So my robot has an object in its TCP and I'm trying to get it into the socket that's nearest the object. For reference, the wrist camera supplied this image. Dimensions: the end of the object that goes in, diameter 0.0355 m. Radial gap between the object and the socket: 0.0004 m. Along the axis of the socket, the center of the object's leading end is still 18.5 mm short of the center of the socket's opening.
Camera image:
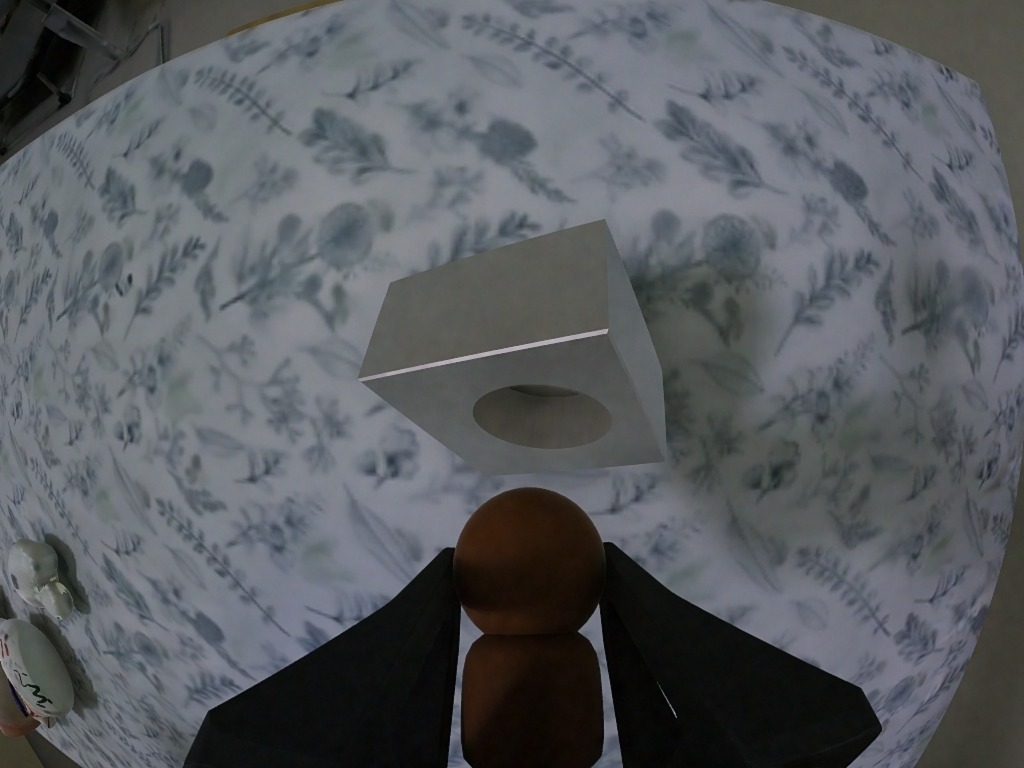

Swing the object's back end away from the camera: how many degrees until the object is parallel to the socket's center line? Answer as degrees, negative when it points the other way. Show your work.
If it were straight, the object would be seen about 72° from end-on
It's seen about 74° from end-on
Its back end leans 74 - 72 = 2° further from the camera, so its leading end points nearer to the camera
Final answer: -2
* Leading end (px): (527, 489)
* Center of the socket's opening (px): (542, 420)
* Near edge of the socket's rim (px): (545, 385)
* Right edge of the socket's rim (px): (611, 426)
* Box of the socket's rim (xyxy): [472, 384, 612, 448]
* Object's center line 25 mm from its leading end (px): (530, 591)
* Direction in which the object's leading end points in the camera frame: [-0.01, -0.87, 0.49]
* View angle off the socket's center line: 63 degrees
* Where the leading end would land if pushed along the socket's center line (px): (534, 423)
